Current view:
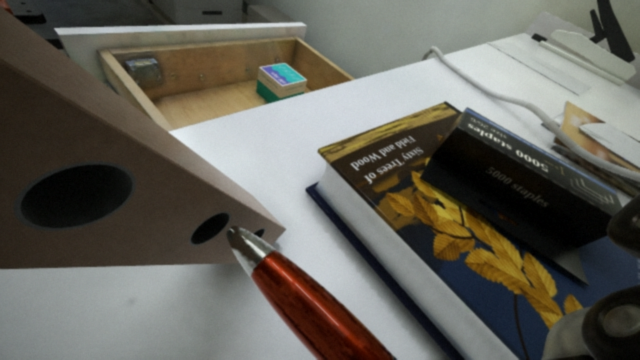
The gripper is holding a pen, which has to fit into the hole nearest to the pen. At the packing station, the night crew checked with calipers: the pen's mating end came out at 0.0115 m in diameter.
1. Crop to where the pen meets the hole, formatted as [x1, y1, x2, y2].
[140, 180, 320, 360]
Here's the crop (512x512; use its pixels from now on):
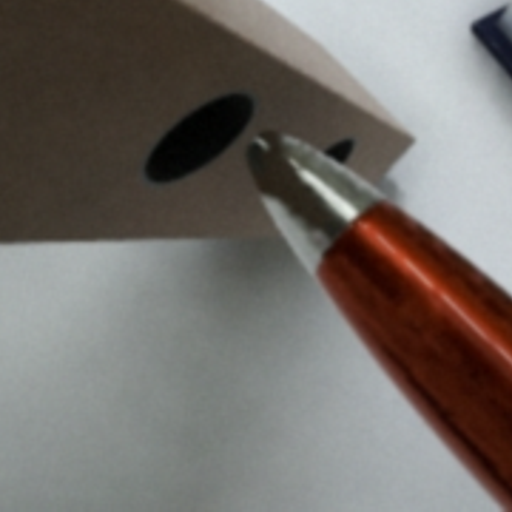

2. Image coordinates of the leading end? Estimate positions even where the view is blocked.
(258, 143)

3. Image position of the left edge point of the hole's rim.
(149, 180)

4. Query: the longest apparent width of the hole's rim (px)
131 px

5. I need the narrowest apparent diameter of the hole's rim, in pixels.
50 px

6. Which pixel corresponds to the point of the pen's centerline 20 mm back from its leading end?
(390, 273)

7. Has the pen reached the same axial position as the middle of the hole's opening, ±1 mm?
No

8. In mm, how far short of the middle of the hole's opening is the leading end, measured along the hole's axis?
5 mm

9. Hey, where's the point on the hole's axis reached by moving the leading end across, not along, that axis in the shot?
(231, 170)

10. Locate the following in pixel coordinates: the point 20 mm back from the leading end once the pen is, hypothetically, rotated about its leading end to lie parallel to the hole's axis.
(385, 283)

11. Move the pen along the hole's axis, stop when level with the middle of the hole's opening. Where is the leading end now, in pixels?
(229, 111)

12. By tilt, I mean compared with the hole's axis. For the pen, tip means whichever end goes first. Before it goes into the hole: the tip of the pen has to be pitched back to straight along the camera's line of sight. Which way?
Toward the lens

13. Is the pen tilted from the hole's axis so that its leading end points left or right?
Left

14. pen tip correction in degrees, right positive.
2.4
